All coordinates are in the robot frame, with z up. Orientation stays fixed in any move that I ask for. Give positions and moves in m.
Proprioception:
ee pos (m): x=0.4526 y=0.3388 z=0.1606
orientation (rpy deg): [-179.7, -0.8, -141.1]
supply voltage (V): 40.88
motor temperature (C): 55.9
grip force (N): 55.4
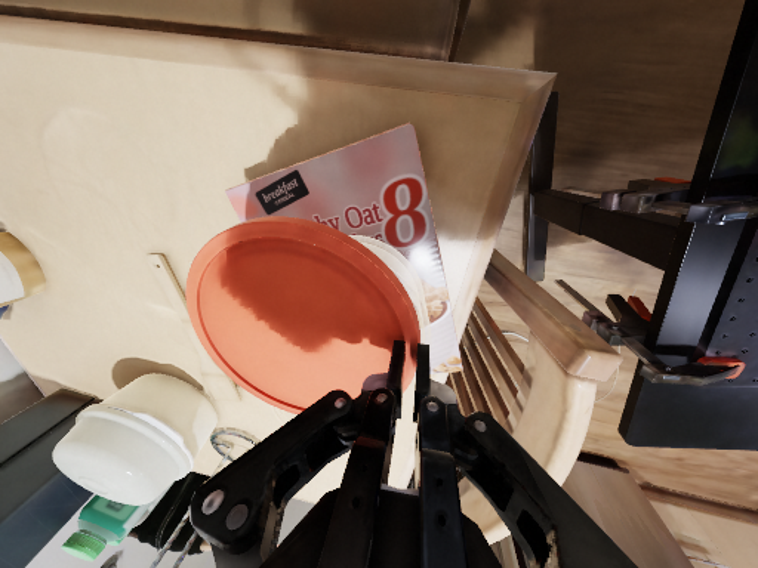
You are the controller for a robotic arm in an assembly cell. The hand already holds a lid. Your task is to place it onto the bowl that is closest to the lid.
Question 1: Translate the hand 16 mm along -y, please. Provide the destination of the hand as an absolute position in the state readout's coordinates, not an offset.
x=0.4526 y=0.3228 z=0.1606
